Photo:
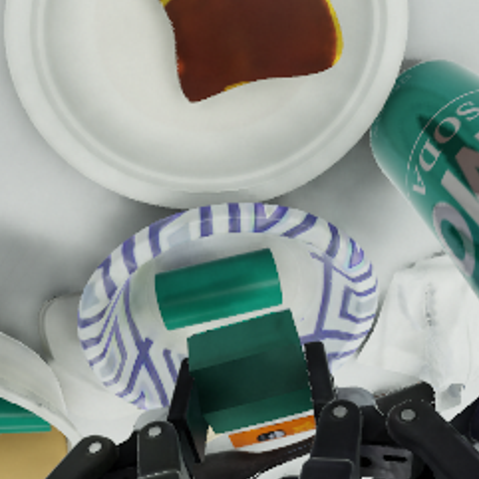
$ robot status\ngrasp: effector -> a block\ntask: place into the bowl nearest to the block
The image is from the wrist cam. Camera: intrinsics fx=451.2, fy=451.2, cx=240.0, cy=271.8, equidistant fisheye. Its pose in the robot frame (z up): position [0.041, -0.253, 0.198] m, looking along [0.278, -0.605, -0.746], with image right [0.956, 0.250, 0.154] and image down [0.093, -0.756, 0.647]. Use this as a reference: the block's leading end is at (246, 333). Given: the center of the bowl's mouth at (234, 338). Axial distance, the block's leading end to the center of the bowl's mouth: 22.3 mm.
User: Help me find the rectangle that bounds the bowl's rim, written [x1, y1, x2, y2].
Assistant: [102, 233, 359, 408]
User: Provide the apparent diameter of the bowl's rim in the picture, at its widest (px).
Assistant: 258 px
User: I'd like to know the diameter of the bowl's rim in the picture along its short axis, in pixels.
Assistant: 172 px
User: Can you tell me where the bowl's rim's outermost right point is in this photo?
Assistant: (359, 311)
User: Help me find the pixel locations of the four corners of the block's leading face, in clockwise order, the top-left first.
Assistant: (192, 331), (288, 304), (296, 334), (207, 358)
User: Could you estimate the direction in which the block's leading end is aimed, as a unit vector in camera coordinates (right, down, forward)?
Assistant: [-0.14, -0.64, 0.75]
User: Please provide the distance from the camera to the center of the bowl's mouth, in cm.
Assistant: 22.3 cm
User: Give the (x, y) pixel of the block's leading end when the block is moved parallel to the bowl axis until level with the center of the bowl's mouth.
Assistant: (238, 296)
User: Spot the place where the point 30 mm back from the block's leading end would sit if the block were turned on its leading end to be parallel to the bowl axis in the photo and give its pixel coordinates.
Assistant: (259, 392)
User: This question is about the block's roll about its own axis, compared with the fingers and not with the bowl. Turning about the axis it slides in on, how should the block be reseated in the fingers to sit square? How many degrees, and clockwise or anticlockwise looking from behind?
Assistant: 4 degrees clockwise
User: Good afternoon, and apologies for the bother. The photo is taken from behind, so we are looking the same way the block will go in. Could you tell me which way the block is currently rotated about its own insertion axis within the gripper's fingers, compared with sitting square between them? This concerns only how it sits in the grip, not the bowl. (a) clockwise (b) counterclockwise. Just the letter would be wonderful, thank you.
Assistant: b
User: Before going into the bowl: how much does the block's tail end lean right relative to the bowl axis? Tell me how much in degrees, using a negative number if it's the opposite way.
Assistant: -1
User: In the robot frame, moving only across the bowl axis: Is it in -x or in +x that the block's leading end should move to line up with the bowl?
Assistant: +x
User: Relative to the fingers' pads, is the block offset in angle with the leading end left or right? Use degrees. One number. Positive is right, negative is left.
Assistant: -7
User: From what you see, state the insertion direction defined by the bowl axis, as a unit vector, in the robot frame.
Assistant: [0.00, 0.00, -1.00]
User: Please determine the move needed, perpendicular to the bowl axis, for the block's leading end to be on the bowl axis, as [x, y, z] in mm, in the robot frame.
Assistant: [5.6, -28.4, 0.0]
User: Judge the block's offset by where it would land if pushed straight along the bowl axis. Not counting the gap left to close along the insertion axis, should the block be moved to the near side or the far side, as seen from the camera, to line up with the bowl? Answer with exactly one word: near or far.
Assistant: far
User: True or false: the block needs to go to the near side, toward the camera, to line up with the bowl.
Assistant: False
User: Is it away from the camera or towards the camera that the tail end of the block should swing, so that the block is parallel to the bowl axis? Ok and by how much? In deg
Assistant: Away, 1°
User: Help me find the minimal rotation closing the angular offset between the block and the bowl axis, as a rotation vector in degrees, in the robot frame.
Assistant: [0, 1, 0]
